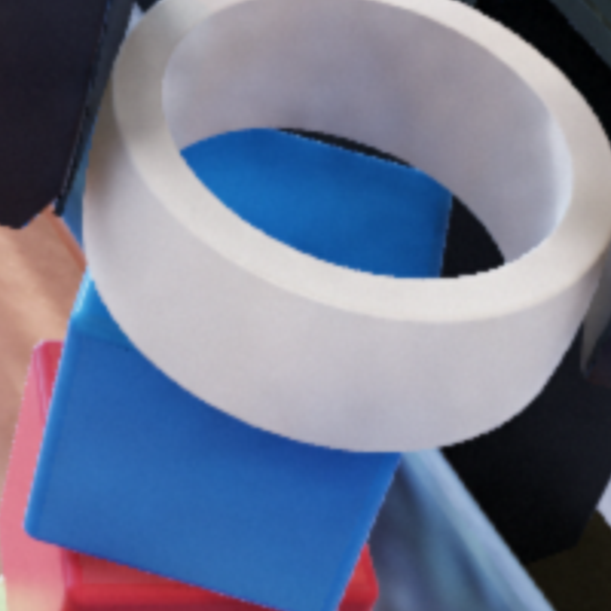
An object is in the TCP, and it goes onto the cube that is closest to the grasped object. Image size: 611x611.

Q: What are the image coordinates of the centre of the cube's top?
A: (274, 241)
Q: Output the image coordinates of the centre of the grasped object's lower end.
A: (323, 261)
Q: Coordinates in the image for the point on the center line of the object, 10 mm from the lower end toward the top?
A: (352, 171)
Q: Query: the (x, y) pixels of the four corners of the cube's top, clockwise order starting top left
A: (146, 86), (459, 173), (421, 420), (66, 318)
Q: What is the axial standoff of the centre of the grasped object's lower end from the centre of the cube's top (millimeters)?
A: 3
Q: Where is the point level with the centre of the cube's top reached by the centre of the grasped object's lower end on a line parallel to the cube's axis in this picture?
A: (315, 284)
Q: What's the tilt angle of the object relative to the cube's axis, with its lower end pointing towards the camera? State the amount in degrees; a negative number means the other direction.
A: 1
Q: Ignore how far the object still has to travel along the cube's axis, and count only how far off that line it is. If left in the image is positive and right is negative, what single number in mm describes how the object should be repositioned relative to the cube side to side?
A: +4 mm
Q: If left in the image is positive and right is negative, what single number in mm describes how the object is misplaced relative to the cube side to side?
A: -4 mm
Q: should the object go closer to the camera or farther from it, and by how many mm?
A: farther from the camera, 3 mm
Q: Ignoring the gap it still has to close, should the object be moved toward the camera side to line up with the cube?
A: No
